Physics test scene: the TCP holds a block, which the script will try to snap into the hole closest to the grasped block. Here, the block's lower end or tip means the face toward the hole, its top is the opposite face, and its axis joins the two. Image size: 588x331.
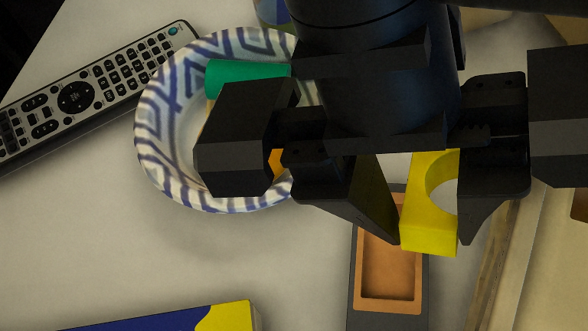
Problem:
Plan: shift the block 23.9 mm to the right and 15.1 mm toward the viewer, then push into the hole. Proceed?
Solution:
No. That move goes the wrong way. Swing the block's top 7° to the right and 5° toward the viewer, pivoting on its lower end. Twist it 8° anticlockwise, as seen from its top. Shift the block 23.9 mm to the left and 15.1 mm toward the viewer. Then push it straight in.
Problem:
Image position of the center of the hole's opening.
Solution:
(389, 249)
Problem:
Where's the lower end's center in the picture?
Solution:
(436, 206)
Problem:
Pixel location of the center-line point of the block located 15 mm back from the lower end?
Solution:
(435, 192)
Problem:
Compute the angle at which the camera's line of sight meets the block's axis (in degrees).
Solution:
29
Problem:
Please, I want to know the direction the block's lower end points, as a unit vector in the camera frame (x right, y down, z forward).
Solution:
[0.22, 0.53, 0.82]
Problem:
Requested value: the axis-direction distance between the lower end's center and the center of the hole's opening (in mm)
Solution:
44.4
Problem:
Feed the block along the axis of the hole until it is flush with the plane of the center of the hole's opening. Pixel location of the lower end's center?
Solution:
(430, 233)
